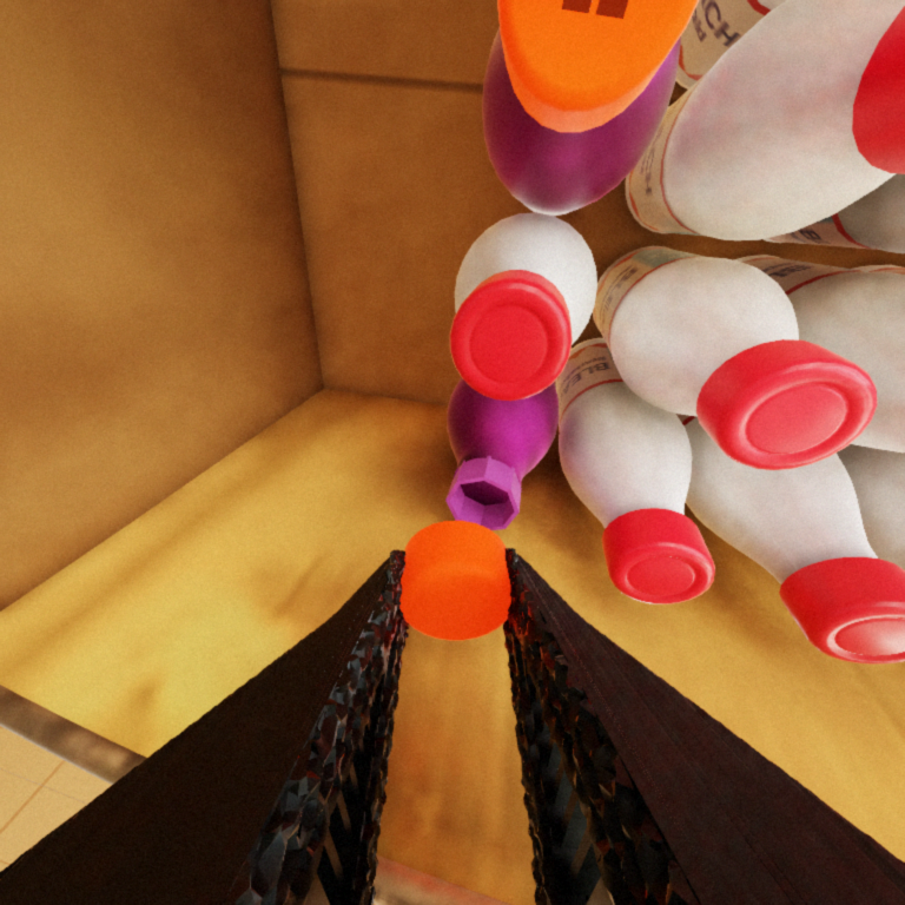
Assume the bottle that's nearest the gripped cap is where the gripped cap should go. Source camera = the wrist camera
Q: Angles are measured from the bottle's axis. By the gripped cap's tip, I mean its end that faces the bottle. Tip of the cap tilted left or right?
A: Left
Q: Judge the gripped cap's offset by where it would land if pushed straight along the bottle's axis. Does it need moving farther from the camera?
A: No.
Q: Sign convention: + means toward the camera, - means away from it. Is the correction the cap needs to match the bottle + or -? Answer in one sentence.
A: The correction is +.
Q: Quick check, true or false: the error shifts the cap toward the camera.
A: False
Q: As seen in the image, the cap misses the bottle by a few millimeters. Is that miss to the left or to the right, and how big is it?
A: To the left, 4 mm
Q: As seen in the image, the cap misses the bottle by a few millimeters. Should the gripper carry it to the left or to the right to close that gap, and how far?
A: To the right, 4 mm
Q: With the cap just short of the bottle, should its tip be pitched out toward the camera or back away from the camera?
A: Out toward the camera
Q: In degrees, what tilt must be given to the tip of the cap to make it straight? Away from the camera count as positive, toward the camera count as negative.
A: -7°
